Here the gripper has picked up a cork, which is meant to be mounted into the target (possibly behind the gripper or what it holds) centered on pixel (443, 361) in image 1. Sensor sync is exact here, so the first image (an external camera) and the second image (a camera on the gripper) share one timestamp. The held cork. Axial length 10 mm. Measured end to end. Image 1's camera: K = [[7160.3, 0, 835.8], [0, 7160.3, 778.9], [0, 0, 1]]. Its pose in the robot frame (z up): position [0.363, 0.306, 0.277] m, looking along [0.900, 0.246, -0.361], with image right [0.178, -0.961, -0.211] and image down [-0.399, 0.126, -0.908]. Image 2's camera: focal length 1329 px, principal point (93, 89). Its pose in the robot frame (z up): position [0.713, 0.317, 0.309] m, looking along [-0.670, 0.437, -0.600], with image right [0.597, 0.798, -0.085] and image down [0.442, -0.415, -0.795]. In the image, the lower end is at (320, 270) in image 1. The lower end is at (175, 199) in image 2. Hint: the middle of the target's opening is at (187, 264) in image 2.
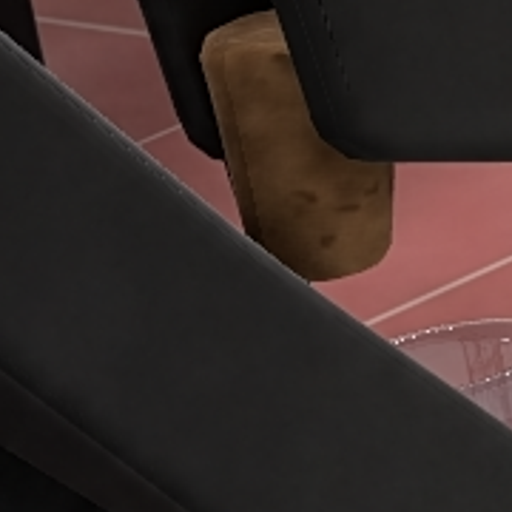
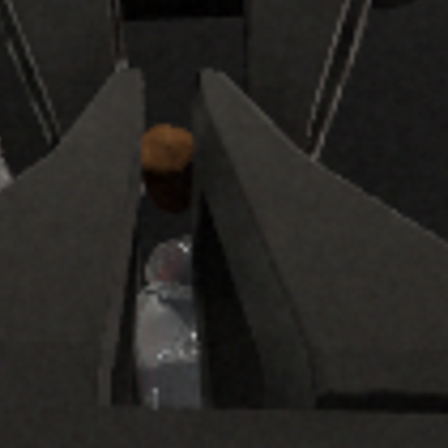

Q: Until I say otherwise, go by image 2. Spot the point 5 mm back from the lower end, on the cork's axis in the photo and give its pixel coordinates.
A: (169, 173)
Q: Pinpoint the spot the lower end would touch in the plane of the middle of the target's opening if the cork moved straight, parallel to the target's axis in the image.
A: (177, 235)
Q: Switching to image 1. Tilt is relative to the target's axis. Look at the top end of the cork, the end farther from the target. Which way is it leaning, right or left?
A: Right
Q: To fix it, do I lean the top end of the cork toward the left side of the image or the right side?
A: Left side
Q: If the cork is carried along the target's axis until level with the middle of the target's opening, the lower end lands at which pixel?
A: (357, 413)
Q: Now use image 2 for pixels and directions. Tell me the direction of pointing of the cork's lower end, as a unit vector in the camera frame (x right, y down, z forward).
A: [0.18, 0.69, 0.70]
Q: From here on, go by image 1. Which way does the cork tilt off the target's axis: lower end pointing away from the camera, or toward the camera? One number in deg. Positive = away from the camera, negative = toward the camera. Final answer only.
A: 0
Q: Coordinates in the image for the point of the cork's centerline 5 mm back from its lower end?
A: (312, 144)
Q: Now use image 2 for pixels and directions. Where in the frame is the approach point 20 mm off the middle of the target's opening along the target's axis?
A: (180, 138)
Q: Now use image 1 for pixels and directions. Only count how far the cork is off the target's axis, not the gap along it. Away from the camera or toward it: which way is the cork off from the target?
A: toward
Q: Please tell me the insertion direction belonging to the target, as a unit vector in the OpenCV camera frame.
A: [0.21, 0.91, 0.36]
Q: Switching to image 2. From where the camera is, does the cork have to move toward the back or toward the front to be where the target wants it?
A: front
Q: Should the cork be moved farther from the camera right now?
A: No
